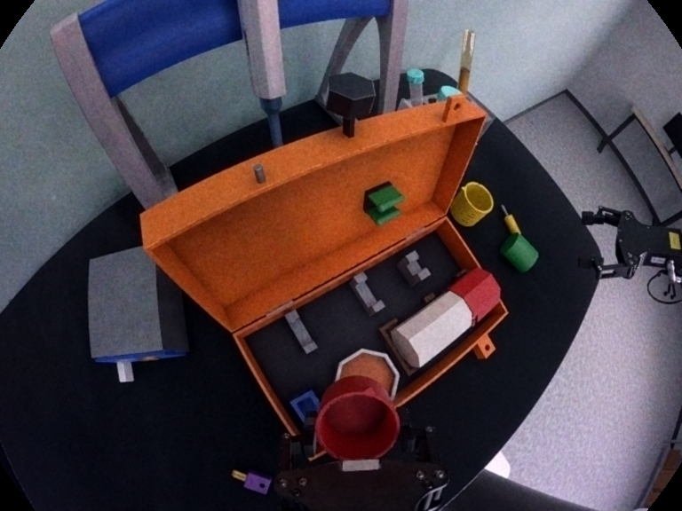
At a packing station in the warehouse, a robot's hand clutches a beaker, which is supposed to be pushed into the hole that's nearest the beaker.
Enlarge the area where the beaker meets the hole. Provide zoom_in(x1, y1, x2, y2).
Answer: zoom_in(280, 300, 450, 470)
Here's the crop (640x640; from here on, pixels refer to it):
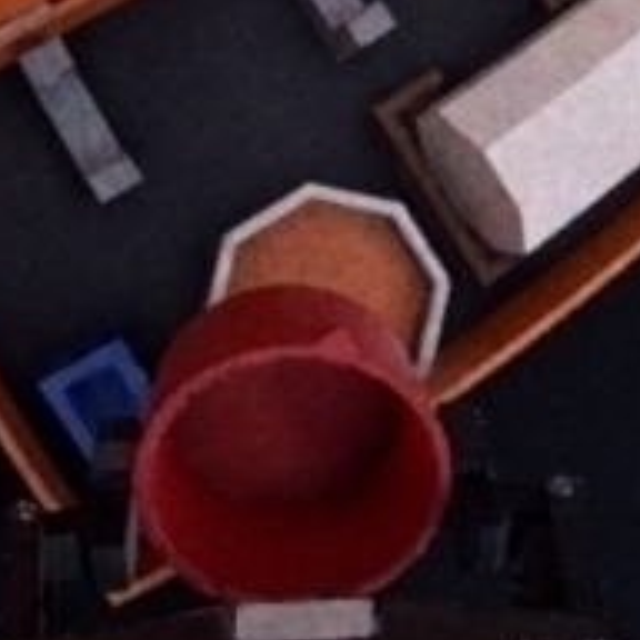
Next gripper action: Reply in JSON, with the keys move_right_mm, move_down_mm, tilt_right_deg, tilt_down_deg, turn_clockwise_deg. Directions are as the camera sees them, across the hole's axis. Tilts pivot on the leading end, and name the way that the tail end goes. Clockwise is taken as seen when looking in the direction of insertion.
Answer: {"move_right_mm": 24.4, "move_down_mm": -14.3, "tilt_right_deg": 9, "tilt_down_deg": -10, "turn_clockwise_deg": 0}
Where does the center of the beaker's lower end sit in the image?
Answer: [285, 404]
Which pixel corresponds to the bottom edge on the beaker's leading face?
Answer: [284, 515]
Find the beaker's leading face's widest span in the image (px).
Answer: 261 px
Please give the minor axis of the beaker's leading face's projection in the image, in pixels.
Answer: 230 px
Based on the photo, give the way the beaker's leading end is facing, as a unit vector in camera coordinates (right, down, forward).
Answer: [0.02, 0.17, 0.98]
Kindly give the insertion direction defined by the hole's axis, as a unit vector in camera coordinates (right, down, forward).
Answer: [-0.14, 0.34, 0.93]
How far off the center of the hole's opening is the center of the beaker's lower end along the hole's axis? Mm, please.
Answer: Can't tell exactly from nearly end-on: about 45 to 75 mm. A side view would settle it.
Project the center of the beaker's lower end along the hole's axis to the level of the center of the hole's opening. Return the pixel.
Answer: [241, 361]
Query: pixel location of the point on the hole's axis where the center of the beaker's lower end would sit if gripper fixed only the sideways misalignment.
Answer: [395, 335]
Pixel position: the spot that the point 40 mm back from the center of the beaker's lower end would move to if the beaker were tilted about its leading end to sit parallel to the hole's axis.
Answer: [328, 446]
